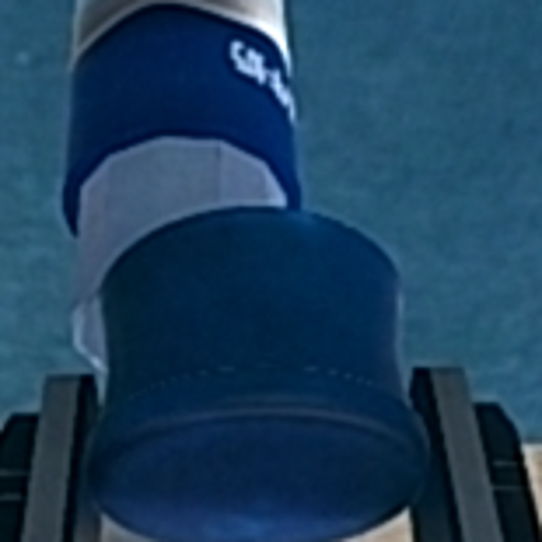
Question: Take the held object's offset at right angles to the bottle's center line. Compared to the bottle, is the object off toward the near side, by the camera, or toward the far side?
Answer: Toward the near side, 20.3 mm.
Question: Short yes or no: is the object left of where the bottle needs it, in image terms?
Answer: No
